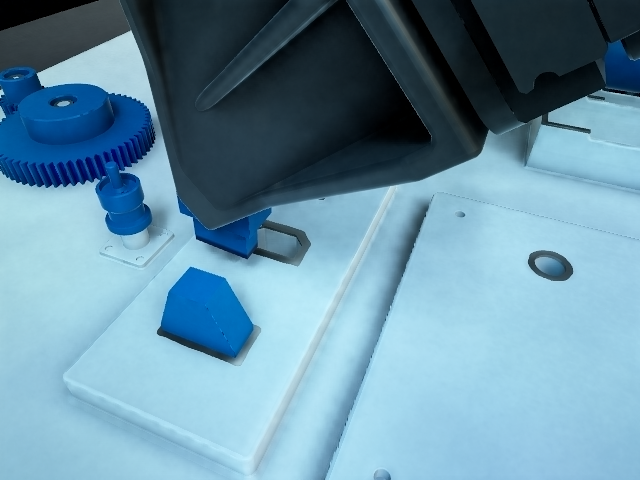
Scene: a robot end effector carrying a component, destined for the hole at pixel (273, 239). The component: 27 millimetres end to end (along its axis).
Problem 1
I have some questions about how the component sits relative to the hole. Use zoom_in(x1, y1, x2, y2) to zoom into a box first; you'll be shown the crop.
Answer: zoom_in(120, 160, 380, 420)
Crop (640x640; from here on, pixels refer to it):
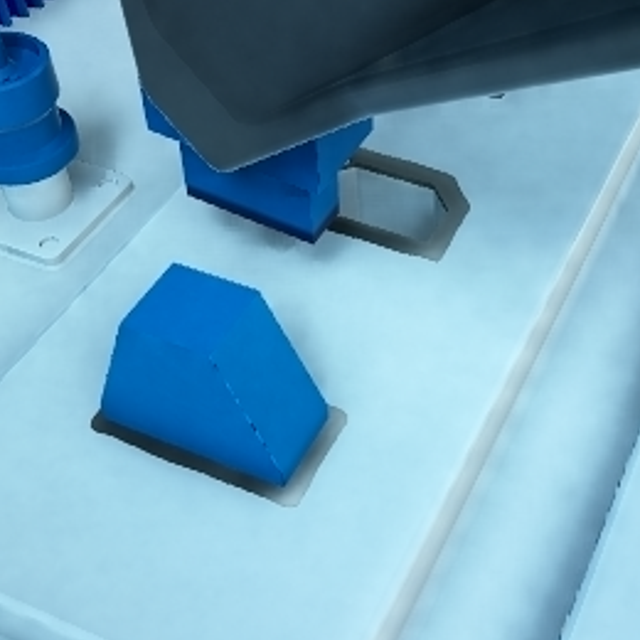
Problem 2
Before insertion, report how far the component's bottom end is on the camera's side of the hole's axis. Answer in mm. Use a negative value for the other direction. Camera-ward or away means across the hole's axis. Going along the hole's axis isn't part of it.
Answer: 7.7
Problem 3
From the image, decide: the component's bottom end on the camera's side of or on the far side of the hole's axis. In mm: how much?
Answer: camera's side, 7.7 mm
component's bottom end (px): (267, 198)
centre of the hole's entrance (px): (376, 196)
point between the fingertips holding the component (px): (217, 89)
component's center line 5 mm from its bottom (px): (264, 166)
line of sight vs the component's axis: 46°
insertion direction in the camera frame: [-0.02, 0.74, 0.67]
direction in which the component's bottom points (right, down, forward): [-0.08, 0.71, 0.70]
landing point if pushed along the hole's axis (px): (275, 251)
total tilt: 4°
